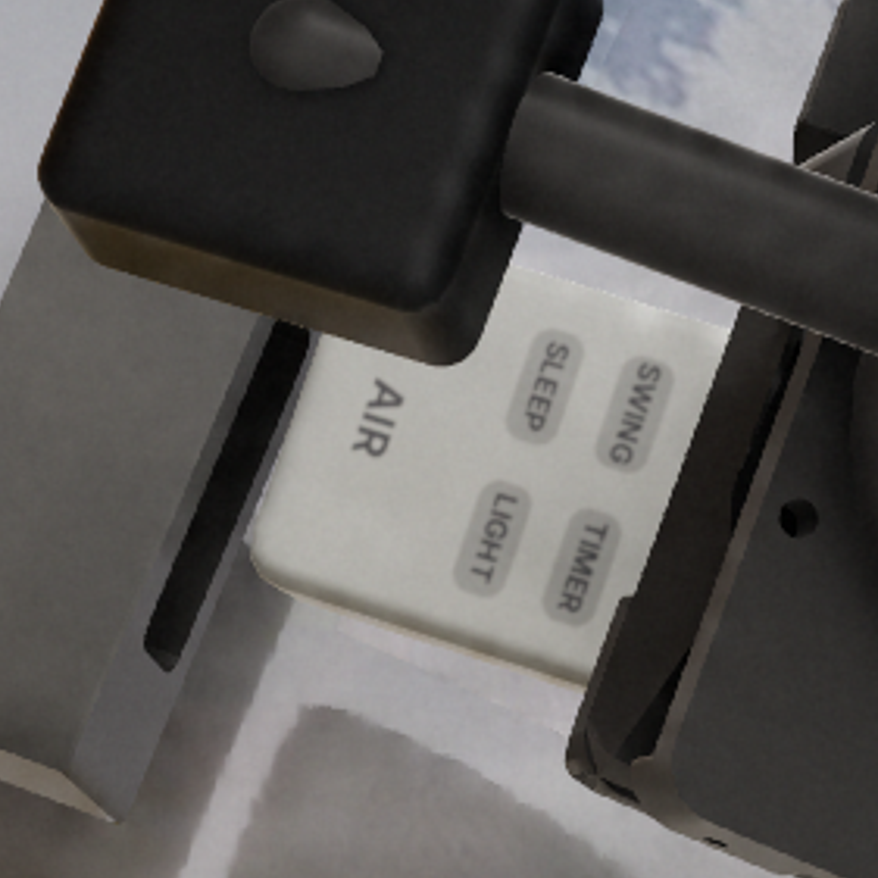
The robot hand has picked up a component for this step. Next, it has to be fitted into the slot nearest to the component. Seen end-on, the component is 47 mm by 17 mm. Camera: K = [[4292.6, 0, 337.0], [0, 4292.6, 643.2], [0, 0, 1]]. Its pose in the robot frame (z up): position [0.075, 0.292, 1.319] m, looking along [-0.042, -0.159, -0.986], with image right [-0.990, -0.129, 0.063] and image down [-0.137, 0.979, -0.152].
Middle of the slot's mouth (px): (229, 486)
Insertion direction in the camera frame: [-0.91, -0.33, 0.25]
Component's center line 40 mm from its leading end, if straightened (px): (605, 507)
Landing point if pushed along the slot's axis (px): (263, 388)
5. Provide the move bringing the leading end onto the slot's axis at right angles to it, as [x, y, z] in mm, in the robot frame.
[2.6, 12.5, -2.6]
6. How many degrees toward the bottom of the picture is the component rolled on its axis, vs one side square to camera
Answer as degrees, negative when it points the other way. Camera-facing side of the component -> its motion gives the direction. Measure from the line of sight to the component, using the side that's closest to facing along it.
-7
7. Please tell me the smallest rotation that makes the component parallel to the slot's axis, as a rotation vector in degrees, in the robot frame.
[-1, 0, -2]
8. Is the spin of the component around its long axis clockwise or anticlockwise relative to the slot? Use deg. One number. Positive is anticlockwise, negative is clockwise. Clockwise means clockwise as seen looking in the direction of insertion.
+6
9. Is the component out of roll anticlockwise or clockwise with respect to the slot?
Anticlockwise
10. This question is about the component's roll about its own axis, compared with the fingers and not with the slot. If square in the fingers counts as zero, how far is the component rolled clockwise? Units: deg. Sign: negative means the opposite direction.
-7
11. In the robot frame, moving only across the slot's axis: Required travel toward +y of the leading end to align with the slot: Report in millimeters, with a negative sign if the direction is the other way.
+13
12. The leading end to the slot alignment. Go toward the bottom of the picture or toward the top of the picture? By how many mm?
Down, 13 mm
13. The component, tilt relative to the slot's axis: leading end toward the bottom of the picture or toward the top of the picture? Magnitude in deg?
Down, 2°
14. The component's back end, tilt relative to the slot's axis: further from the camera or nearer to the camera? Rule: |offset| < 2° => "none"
none
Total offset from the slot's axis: 13 mm
